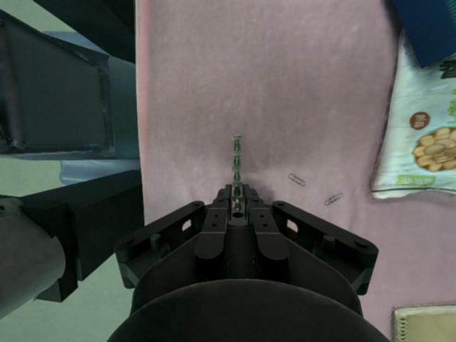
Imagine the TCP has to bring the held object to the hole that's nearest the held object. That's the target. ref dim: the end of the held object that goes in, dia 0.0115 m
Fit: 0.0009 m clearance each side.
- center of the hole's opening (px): (238, 215)
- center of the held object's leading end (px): (238, 210)
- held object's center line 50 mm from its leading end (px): (237, 164)
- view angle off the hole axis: 63 degrees
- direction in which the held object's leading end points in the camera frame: [0.02, 1.00, 0.06]
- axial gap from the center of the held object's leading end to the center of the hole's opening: 7.0 mm
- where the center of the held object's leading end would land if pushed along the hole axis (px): (238, 216)
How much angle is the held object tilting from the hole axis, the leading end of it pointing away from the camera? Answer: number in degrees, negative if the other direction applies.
-7
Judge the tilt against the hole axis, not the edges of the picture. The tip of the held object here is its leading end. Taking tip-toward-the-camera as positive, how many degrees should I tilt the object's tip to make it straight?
-7 degrees
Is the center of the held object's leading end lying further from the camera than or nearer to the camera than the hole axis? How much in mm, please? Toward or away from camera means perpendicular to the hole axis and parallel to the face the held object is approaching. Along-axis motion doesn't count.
Hard to tell from this view: somewhere between 8.0 mm nearer and 3.0 mm further. A closer look or another angle would help.
